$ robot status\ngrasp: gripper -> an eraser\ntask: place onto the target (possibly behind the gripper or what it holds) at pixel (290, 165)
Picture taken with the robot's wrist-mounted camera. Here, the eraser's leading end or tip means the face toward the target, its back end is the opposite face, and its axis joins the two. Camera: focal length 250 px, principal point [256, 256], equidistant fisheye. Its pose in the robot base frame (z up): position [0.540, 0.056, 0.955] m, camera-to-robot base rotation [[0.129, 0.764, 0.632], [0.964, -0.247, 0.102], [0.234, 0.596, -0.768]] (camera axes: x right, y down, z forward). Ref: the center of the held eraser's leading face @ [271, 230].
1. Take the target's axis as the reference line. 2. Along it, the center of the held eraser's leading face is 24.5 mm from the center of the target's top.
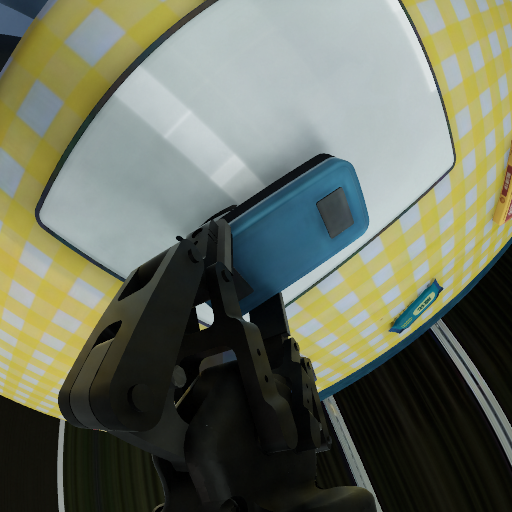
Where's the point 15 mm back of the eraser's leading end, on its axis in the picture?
[280, 242]
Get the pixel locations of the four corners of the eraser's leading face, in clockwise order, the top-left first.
[172, 252], [328, 147], [353, 214], [223, 301]
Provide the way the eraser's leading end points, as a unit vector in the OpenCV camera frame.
[-0.29, -0.53, 0.79]
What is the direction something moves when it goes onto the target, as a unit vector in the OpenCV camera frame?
[-0.23, -0.60, 0.77]
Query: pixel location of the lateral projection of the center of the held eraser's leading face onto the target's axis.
[305, 177]
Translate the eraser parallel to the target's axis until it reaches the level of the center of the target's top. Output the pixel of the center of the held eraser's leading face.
[262, 212]
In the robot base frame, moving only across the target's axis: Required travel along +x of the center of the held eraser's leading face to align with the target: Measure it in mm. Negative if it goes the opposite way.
-31.1
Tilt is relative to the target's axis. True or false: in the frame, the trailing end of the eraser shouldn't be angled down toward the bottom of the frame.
False
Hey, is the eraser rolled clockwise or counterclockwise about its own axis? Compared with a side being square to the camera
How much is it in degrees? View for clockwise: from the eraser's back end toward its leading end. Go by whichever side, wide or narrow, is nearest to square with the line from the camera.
Clockwise, 4°
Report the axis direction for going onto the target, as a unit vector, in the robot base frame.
[0.00, 0.00, -1.00]
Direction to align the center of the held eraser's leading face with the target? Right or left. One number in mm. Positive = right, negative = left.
19.1
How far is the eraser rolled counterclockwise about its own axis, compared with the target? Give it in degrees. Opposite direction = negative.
-11
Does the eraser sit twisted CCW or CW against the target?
It sits twisted 11° CW.
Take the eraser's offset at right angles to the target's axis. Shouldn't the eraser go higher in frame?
Yes
